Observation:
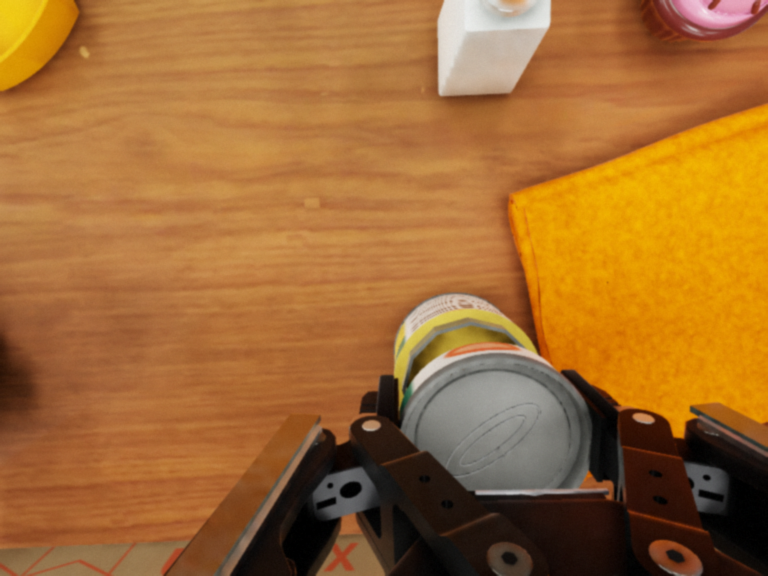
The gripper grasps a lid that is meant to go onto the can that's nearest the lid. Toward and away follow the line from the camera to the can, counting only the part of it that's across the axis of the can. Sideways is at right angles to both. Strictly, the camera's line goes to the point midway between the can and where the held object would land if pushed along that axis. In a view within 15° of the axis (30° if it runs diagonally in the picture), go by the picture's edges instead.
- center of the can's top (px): (471, 389)
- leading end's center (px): (486, 425)
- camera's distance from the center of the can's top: 17.8 cm
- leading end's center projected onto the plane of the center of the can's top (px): (475, 401)
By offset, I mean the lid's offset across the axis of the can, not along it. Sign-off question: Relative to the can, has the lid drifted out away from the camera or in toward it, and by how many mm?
Out away from the camera, 5 mm
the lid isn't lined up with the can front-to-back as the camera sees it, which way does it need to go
forward, toward the camera
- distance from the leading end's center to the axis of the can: 5 mm
